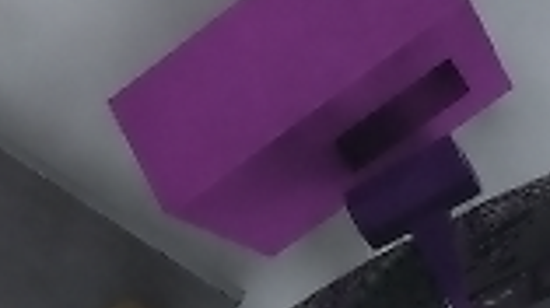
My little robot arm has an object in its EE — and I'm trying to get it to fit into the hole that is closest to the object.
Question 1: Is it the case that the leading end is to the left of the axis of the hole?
yes
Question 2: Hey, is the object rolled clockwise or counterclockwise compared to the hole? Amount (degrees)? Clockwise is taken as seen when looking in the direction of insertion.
counterclockwise, 2°
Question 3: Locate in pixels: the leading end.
[397, 163]
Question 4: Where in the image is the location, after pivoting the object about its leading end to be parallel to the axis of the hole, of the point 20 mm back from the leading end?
[451, 246]
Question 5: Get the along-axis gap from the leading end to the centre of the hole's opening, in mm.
5 mm
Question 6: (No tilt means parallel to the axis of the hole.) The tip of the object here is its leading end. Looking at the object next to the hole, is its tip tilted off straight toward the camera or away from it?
Its tip is tilted off toward the camera.
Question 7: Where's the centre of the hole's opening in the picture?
[398, 119]
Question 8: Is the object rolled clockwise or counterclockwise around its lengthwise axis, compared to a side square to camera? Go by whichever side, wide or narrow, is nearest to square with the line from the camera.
counterclockwise
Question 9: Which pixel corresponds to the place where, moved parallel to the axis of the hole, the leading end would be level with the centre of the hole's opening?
[385, 144]
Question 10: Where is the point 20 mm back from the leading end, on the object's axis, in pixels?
[447, 253]
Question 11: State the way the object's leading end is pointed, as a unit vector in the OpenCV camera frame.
[-0.48, -0.87, 0.06]
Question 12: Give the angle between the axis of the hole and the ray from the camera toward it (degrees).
65°
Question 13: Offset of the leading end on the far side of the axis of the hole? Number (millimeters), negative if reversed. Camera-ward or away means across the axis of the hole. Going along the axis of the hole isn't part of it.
6
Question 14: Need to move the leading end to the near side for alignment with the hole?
yes
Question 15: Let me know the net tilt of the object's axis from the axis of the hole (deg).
18°
